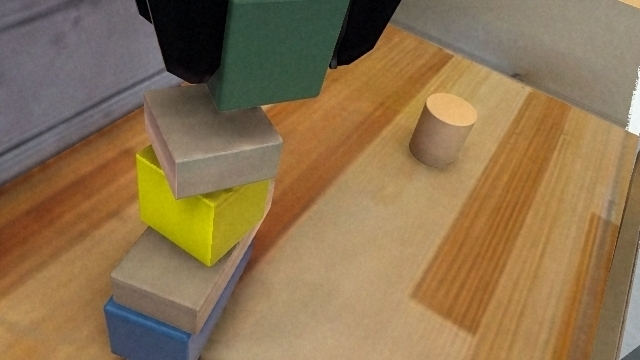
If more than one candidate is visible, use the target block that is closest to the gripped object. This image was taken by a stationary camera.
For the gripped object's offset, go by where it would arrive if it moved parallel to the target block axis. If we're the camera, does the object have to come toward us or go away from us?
toward us
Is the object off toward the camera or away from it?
away
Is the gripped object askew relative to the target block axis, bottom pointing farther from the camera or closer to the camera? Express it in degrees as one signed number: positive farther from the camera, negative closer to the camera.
7
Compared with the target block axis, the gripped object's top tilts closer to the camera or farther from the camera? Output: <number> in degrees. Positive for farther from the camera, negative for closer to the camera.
-7
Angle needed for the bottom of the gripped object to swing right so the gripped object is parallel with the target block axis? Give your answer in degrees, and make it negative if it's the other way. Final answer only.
2
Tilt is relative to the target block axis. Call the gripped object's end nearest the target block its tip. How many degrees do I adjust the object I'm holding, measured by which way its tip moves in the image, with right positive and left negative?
2°
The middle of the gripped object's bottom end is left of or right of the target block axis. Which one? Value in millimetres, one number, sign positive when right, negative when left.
8
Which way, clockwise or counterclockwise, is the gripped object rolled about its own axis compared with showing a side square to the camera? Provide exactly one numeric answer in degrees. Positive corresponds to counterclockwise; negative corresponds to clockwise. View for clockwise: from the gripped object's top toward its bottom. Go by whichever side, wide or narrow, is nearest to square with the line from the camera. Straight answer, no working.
27
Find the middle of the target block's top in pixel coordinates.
[212, 114]
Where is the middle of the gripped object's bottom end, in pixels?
[249, 65]
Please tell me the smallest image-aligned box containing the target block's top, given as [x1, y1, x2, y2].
[141, 77, 285, 161]
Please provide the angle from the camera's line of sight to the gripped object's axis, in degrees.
51°
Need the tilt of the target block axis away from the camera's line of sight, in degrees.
52°
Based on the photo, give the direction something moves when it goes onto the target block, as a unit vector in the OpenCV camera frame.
[-0.19, 0.71, 0.68]
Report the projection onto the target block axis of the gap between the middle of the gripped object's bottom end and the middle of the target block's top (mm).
14 mm
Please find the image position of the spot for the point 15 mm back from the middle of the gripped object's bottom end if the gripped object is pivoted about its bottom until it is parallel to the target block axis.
[255, 11]
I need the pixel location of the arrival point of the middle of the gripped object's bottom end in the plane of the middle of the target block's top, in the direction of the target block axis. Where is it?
[244, 109]
